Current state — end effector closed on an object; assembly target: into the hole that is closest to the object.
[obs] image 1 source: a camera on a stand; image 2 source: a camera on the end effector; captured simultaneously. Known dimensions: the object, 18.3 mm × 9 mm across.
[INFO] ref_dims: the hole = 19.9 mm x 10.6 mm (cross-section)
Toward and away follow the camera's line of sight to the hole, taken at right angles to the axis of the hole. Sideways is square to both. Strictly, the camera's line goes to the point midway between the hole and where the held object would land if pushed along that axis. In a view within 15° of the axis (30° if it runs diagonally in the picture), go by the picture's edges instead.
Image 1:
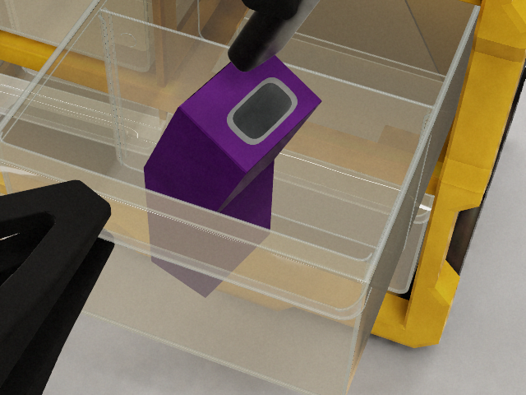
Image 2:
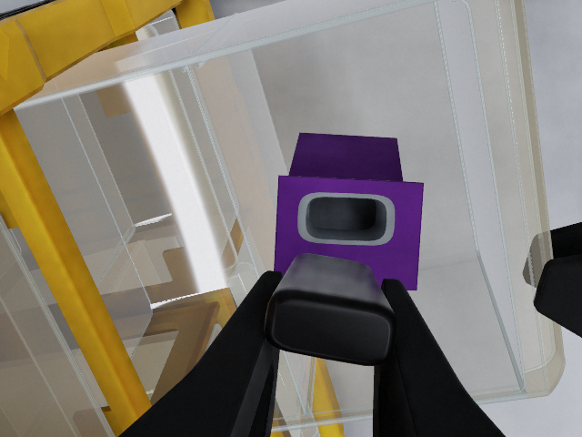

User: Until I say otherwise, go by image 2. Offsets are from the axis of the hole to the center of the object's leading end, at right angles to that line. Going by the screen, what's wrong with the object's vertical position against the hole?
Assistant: It's low
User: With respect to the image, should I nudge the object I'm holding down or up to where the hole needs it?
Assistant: up
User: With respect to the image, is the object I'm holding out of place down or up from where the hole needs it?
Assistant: down
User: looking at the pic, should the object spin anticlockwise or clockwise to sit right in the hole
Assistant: anticlockwise
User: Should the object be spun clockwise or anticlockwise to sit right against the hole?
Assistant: anticlockwise
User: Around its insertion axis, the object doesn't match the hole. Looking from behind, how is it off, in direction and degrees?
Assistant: Clockwise by 7°
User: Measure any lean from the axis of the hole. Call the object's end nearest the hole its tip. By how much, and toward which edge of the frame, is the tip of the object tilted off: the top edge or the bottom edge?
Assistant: 2° toward the bottom edge
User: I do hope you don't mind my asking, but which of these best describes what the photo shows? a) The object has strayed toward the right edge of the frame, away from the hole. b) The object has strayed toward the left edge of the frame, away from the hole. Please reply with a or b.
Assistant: b
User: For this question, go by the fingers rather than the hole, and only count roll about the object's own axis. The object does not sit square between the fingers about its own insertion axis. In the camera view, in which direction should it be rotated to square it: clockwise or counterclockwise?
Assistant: Counterclockwise
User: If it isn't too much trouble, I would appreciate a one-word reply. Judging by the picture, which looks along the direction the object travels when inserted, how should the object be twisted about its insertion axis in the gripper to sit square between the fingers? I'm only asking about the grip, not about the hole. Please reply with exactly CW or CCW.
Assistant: CCW
